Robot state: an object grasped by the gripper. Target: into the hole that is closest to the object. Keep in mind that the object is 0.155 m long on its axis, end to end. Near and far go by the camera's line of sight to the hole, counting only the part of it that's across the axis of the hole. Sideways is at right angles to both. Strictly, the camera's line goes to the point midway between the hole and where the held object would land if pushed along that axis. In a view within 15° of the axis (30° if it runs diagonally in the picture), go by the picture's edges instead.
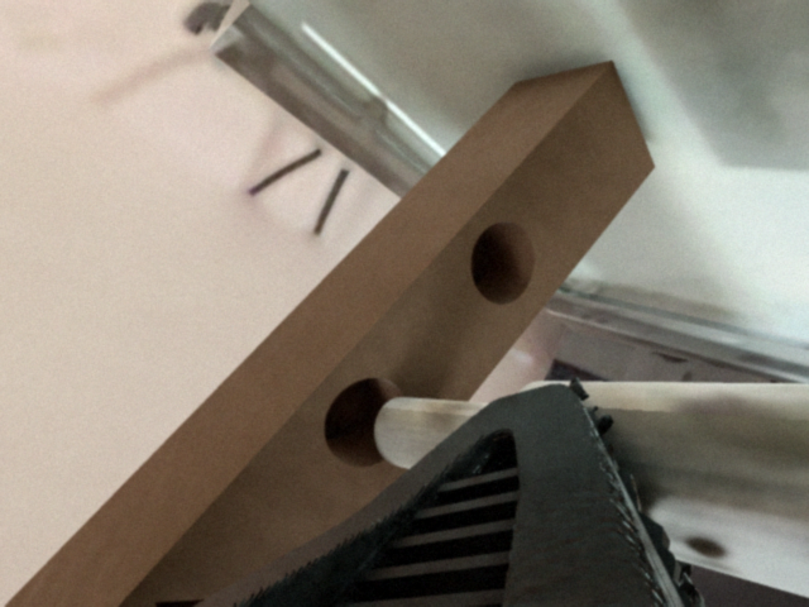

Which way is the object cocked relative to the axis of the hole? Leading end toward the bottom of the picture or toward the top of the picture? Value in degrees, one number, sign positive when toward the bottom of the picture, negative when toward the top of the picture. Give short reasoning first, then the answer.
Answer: Leading end at [401, 431]
50 mm back along its center line: [573, 454]
If it were straight, that would be at [564, 533]
The difference has a component of 71.1 px toward the top of the picture
At about 5.98 px/mm, that's 71.1 / 5.98 = 11.9 mm
Its back end leans asin(11.9 / 50) = 14° that way, so its leading end points toward the bottom of the picture
=> 14

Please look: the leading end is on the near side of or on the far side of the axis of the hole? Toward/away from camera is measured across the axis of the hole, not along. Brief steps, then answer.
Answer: Leading end at [401, 431], hole at [367, 423]
Gap along the axis ≈ 4.3 mm
Pushed straight in, it lands at [392, 425]
Its miss has a component of 22.2 px to the far side
Scale that way ≈ 3.28 px/mm
Offset = 22.2 / 3.28 = 6.8 mm
=> Far side
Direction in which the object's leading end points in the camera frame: [-0.59, 0.10, 0.80]
